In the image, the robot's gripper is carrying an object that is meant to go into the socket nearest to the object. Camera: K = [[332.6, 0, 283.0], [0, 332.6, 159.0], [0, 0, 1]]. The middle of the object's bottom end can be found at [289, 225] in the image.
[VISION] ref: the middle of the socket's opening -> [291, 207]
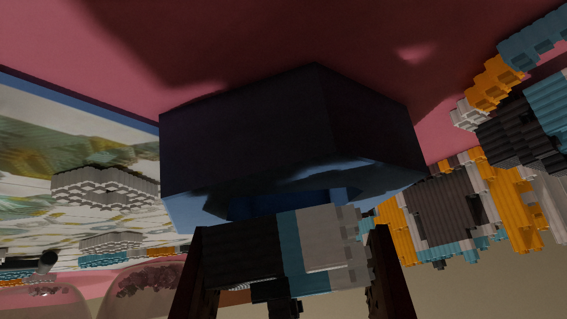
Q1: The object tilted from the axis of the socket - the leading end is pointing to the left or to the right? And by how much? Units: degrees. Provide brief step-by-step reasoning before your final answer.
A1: Leading end at [289, 225]
20 mm back along its center line: [298, 286]
If it were straight, that would be at [299, 286]
The difference has a component of 0.6 px to the left
At about 3.12 px/mm, that's 0.6 / 3.12 = 0.2 mm
Its back end leans asin(0.2 / 20) = 1° that way, so its leading end points to the right
Final answer: Right, 1°
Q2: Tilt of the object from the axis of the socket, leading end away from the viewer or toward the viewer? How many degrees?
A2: Away, 2°
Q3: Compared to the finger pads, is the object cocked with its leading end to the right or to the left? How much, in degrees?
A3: Left, 8°
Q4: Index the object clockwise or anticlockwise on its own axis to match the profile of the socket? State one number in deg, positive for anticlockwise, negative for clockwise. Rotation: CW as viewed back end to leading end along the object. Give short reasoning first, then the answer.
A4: Across its leading end, its midline runs from [224, 237] to [357, 212]
Matched to the socket, that would run from [220, 232] to [352, 218]
So it's rolled about 21° anticlockwise
Final answer: -21
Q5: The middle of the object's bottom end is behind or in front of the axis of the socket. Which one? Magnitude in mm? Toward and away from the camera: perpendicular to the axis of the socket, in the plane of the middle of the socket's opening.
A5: In front, 9.0 mm
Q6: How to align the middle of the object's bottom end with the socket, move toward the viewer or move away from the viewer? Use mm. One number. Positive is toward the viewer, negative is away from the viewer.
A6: -9.0
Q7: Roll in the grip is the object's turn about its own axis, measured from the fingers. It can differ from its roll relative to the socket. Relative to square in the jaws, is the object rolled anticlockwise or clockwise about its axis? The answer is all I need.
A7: Anticlockwise
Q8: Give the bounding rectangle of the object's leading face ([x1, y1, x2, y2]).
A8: [206, 201, 358, 240]
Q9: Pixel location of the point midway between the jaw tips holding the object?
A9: [291, 247]
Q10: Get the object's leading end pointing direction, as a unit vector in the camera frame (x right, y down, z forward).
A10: [-0.15, -0.91, 0.39]
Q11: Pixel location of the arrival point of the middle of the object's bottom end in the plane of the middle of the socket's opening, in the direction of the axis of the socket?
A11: [285, 203]
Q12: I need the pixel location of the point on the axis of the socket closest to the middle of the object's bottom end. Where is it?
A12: [294, 228]
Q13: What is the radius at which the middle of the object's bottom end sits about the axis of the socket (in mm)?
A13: 9.2 mm
